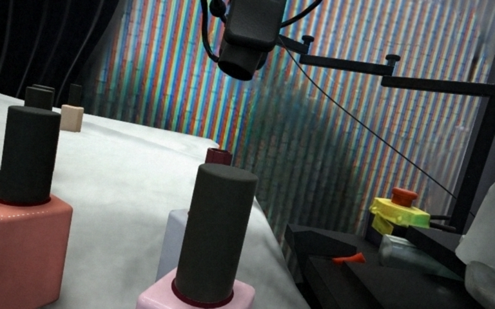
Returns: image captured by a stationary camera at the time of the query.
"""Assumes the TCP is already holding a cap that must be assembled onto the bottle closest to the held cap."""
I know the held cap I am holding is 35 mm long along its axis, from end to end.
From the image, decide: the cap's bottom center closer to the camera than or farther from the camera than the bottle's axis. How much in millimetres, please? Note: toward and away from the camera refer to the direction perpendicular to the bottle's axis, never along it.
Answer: Can't tell exactly from this view: somewhere between 4.0 mm closer and 11.0 mm farther. I'd look again from closer, or from another side.

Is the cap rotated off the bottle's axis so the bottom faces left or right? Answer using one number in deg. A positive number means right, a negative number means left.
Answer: -10

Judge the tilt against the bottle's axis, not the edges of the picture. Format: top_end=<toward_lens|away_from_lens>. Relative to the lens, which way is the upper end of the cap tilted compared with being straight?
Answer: top_end=away_from_lens

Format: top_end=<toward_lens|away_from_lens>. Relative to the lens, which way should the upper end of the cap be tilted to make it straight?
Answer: top_end=toward_lens
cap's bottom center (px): (234, 71)
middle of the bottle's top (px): (220, 150)
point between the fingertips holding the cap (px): (246, 53)
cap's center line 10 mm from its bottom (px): (242, 52)
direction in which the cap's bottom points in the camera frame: [-0.37, 0.92, -0.13]
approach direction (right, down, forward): [-0.22, 0.97, 0.13]
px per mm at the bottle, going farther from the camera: 0.3
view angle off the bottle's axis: 82°
